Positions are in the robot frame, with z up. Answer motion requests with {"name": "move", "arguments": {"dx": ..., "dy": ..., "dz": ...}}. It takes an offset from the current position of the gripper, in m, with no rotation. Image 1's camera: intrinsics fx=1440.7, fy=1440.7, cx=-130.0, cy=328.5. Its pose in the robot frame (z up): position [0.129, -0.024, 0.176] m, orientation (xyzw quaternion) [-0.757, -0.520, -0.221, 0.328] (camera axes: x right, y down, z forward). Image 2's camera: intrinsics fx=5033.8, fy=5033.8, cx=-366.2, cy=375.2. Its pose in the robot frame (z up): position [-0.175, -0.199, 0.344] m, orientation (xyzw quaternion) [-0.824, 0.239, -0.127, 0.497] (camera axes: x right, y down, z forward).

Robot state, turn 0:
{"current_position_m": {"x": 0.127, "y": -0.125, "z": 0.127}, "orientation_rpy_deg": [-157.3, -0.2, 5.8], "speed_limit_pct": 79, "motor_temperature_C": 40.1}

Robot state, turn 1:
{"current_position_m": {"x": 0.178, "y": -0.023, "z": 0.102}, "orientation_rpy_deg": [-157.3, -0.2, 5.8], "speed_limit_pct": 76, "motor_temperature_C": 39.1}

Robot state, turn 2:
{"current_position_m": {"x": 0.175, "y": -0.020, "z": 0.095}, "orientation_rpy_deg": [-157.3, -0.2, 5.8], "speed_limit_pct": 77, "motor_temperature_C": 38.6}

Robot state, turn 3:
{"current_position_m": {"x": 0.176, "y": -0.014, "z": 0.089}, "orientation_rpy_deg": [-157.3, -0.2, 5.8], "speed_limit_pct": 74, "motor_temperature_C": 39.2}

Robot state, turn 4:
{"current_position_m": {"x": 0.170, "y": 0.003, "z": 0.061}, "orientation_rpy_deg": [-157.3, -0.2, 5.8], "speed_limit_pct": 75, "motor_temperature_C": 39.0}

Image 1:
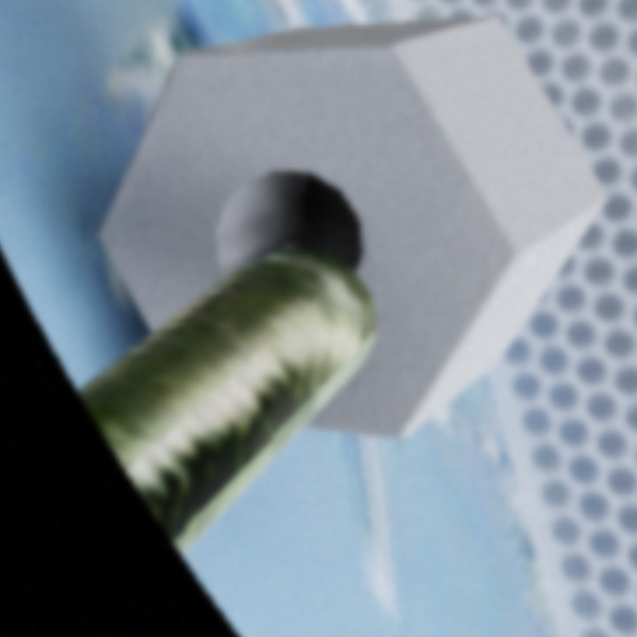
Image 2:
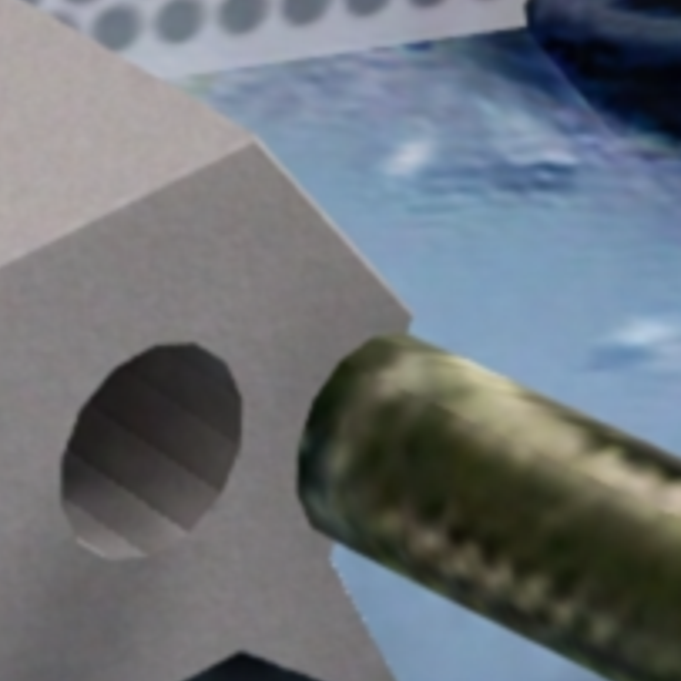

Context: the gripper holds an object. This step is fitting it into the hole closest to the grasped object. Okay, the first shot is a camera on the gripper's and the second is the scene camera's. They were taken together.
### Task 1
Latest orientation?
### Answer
[-157.3, -0.2, 5.8]
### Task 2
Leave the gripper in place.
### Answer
{"name": "move", "arguments": {"dx": 0.000, "dy": 0.000, "dz": 0.000}}
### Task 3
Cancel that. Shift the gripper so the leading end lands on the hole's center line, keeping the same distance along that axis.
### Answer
{"name": "move", "arguments": {"dx": -0.011, "dy": 0.000, "dz": -0.011}}
